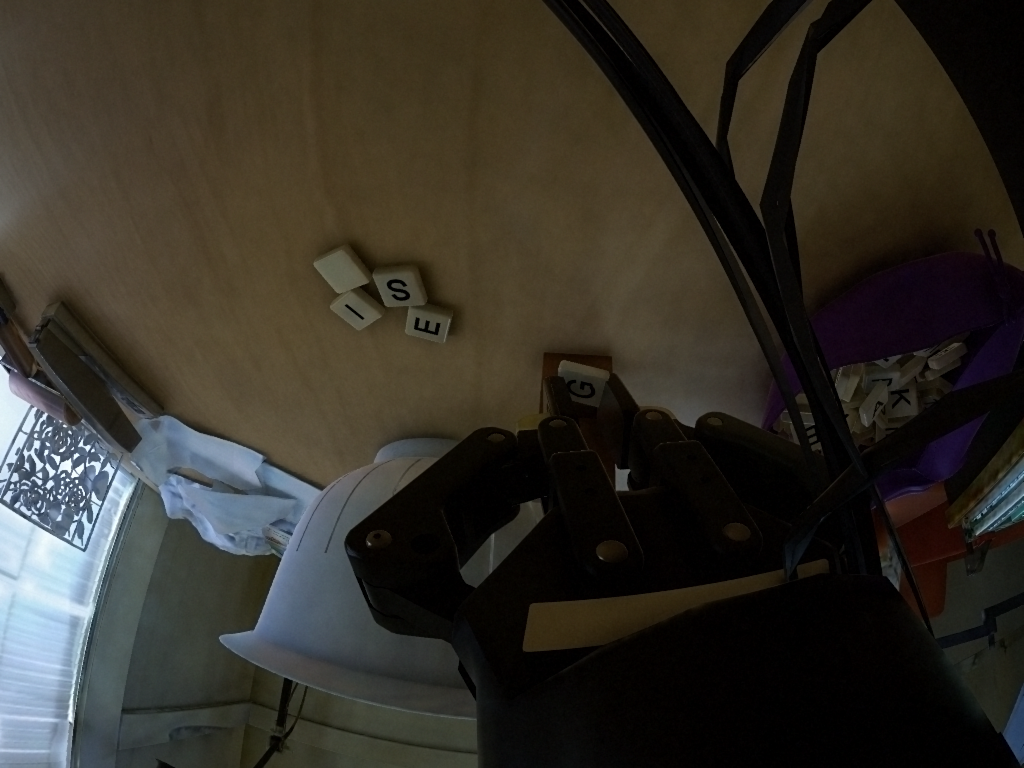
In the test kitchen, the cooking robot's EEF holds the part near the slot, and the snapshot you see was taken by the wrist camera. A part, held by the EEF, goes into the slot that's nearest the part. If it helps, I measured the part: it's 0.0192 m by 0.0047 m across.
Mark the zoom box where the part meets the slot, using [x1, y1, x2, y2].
[510, 340, 610, 440]
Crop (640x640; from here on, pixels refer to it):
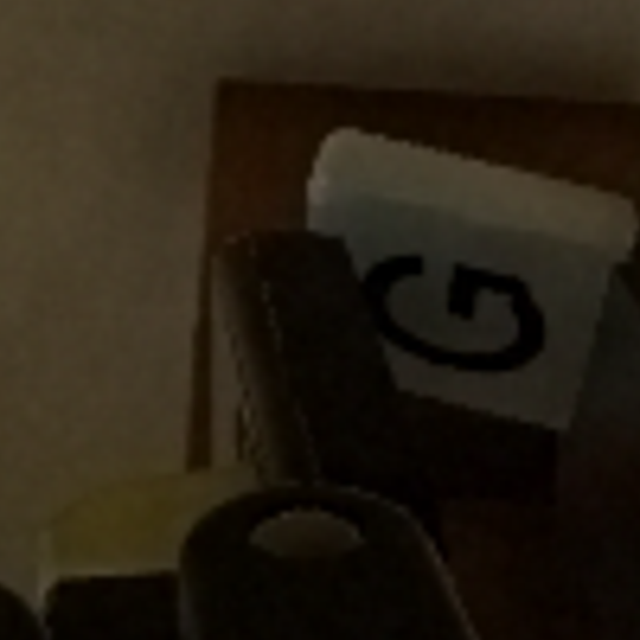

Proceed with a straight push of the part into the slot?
Not yet. Roll the part 14° anticlockwise, as seen from its back end. Then guide it straight in.

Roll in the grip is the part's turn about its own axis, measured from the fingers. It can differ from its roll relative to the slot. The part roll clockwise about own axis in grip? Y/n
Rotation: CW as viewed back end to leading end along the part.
yes
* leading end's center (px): [450, 378]
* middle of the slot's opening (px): [431, 457]
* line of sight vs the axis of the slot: 33°
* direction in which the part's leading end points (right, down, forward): [0.05, 0.61, 0.79]
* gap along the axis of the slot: 9.3 mm
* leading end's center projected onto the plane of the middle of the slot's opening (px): [437, 458]
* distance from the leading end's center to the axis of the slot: 0.5 mm
